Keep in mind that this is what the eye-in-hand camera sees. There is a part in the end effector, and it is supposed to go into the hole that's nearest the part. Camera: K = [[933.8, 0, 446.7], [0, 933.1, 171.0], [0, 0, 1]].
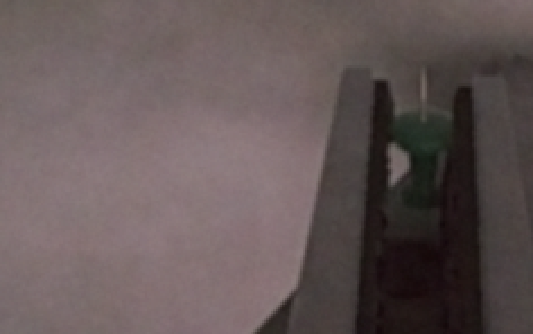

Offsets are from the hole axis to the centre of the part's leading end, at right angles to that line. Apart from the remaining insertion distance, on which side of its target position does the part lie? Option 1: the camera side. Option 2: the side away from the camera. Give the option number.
2
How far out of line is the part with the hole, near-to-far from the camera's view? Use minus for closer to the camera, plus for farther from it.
+9.4 mm
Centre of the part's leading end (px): (423, 195)
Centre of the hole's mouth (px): (407, 266)
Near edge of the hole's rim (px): (407, 294)
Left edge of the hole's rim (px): (369, 266)
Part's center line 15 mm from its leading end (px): (423, 108)
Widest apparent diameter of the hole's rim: 75 px
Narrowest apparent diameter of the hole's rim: 54 px
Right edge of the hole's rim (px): (445, 266)
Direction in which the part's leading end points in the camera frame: [-0.02, 0.78, 0.63]
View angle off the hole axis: 44°
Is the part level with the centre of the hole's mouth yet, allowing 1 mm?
No
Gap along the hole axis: 4.7 mm
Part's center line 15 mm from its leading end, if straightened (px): (423, 110)
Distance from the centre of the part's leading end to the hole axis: 9.7 mm
